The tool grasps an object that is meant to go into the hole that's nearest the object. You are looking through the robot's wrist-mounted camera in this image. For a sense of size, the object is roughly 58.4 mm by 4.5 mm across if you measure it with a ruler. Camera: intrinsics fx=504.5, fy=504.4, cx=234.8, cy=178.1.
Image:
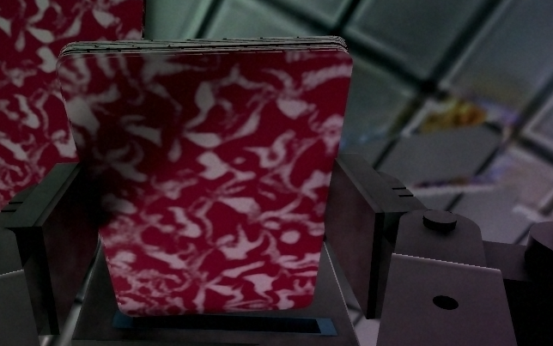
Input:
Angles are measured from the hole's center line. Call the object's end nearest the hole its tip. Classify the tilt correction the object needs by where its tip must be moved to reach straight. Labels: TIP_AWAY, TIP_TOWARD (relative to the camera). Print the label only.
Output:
TIP_TOWARD

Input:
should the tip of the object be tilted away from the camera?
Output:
no

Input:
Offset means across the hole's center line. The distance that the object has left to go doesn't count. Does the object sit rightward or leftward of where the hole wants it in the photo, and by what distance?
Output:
Leftward, 4 mm

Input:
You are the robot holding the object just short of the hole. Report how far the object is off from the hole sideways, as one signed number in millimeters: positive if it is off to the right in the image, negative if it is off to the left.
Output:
-4 mm

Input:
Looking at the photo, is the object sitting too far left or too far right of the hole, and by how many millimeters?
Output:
Too far left, 4 mm

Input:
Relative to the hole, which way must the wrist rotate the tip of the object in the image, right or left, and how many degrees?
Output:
Left, 5 degrees

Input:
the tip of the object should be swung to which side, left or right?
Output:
left
